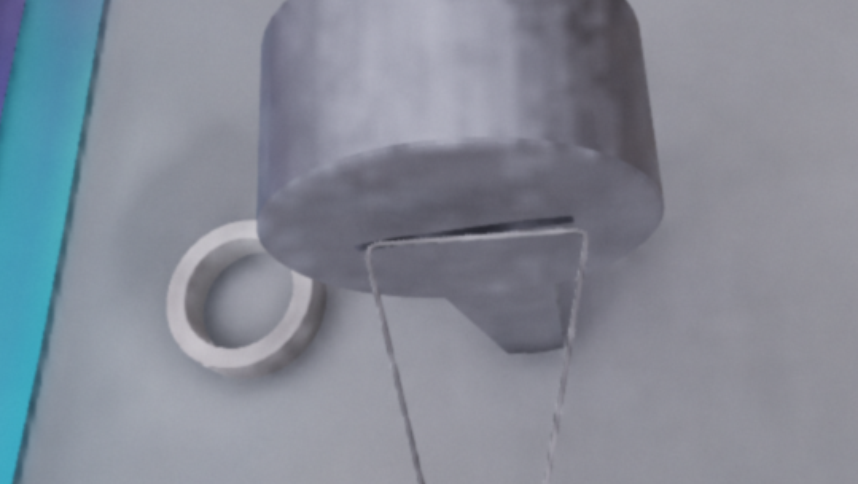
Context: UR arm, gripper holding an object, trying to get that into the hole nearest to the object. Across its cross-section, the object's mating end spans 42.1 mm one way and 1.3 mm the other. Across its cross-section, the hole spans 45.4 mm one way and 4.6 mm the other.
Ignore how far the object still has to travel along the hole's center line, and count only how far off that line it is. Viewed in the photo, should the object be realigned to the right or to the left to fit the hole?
Left
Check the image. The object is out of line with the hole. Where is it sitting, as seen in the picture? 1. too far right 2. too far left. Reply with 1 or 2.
1
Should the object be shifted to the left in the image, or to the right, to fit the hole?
It should be shifted to the left.
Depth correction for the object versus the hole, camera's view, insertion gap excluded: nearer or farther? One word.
farther
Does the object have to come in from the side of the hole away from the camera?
No
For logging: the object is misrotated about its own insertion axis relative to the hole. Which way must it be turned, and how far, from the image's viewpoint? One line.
counterclockwise 8 degrees
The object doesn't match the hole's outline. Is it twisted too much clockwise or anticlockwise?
clockwise
